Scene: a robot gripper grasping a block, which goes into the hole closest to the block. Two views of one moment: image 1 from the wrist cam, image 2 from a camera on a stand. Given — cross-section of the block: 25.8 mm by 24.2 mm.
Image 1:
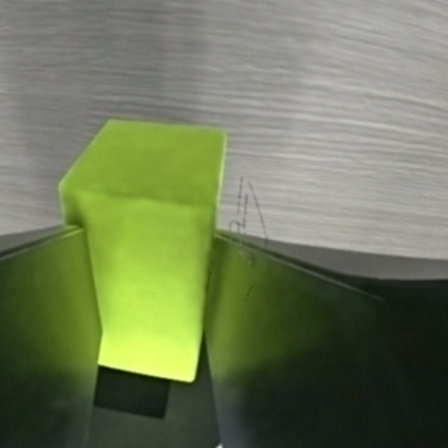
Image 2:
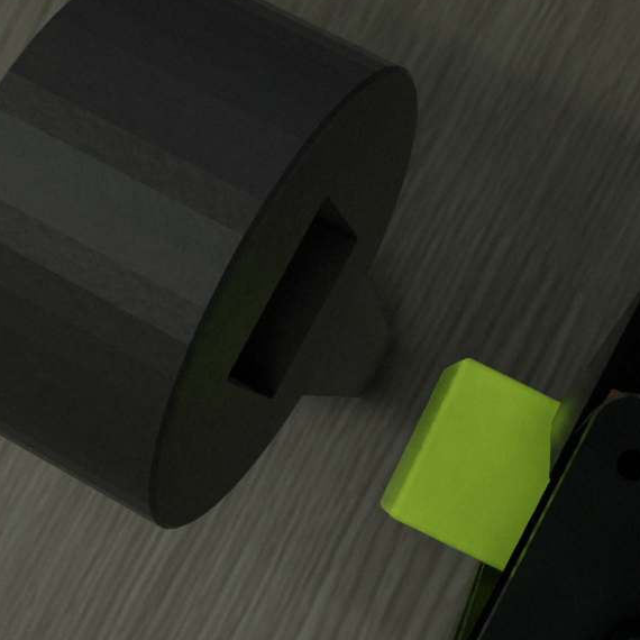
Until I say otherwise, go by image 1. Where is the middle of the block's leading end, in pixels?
[153, 331]
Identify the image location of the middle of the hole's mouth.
[125, 364]
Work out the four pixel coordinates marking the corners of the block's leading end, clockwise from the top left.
[120, 287], [207, 301], [193, 383], [91, 363]
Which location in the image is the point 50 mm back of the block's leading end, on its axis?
[152, 155]
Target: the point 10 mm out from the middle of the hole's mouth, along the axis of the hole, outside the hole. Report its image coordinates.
[123, 352]
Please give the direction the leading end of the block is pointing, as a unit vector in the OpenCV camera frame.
[-0.02, 0.85, 0.52]
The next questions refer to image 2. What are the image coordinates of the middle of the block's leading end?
[418, 434]
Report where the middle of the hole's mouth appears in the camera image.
[297, 304]
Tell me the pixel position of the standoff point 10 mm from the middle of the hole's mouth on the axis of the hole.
[356, 335]
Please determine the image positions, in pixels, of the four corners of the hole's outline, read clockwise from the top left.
[326, 193], [358, 238], [271, 399], [224, 381]
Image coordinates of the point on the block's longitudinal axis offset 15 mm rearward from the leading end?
[511, 480]
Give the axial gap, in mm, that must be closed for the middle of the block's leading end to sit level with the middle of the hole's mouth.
24.9 mm
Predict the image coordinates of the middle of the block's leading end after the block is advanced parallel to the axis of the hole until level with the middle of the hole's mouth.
[271, 356]
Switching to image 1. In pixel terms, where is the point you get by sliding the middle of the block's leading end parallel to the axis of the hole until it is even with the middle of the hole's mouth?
[153, 365]
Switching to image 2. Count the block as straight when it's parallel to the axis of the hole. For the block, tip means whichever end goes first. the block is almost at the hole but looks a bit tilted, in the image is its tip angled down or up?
its tip is angled down.
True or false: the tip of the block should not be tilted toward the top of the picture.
False
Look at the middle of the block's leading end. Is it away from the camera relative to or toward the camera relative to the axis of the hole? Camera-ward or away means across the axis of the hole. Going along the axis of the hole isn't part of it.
Away
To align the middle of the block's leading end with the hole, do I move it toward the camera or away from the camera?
Toward
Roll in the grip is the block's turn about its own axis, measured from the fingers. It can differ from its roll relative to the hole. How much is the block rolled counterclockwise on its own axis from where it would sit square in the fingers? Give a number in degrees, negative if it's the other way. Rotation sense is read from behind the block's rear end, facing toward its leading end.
-12.3
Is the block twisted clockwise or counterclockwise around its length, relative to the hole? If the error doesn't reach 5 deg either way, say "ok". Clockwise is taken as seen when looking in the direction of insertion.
ok
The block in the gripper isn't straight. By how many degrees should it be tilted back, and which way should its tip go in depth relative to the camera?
10.9°, tip away from the camera
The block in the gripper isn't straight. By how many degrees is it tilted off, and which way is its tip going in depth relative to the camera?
10.9°, tip toward the camera
